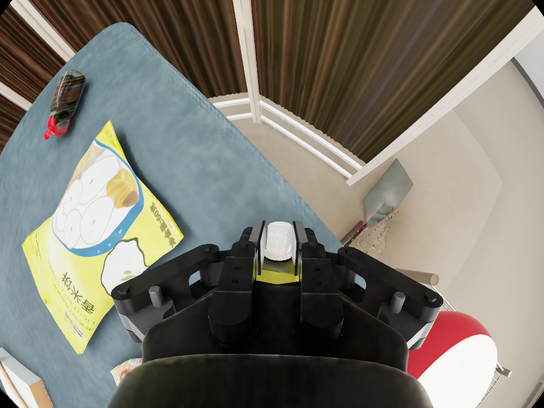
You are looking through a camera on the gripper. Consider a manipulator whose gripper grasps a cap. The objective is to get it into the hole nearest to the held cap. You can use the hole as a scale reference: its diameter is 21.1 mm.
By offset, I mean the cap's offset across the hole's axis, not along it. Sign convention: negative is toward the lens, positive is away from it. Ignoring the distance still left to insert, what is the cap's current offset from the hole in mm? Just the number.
-7.6

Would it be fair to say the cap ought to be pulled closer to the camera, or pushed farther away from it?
pushed

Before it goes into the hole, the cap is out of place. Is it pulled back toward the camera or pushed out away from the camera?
Pulled back

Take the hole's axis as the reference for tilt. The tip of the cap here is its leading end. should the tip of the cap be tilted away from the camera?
no

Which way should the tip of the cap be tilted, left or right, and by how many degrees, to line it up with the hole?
Left, 5 degrees
